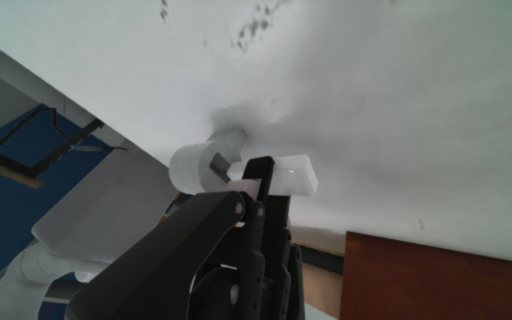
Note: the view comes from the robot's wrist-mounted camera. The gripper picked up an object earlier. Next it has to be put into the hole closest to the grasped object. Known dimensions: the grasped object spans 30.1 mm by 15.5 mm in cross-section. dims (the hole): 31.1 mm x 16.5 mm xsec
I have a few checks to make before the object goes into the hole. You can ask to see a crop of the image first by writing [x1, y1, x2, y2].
[170, 110, 310, 250]
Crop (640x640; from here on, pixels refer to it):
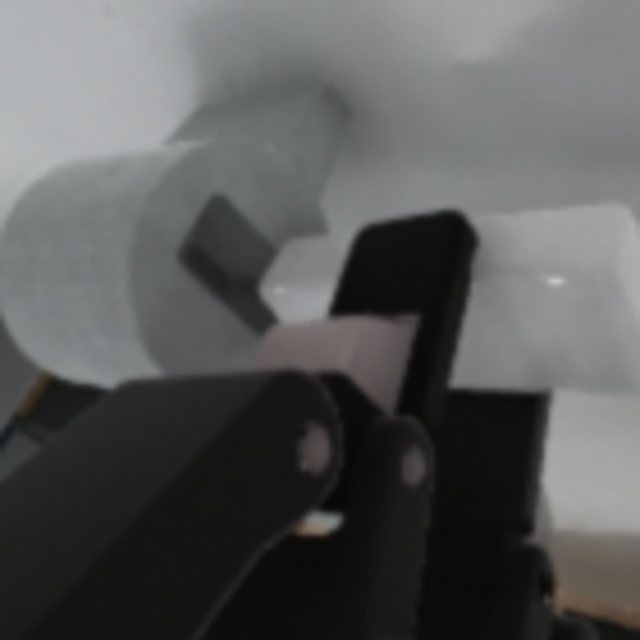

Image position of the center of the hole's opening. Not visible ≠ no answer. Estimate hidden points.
(246, 271)

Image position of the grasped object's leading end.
(305, 312)

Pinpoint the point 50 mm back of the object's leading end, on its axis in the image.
(526, 305)

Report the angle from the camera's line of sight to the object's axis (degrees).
47°

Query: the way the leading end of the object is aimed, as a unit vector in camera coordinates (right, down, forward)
[-0.81, 0.09, 0.59]

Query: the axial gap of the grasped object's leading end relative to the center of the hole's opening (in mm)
3 mm

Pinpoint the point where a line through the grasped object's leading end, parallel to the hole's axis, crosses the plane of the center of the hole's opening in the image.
(294, 311)

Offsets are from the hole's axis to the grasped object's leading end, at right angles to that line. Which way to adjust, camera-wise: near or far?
Near.

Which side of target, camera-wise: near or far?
Far.

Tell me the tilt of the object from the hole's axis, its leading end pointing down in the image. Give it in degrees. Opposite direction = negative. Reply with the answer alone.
4

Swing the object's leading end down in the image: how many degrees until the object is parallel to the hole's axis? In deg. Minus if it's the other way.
-4

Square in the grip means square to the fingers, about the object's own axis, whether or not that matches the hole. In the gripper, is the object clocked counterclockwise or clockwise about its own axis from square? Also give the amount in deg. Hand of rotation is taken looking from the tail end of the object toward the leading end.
clockwise, 9°

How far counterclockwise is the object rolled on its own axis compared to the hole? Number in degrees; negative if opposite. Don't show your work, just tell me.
-9

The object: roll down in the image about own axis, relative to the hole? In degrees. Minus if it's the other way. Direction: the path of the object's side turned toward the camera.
-9
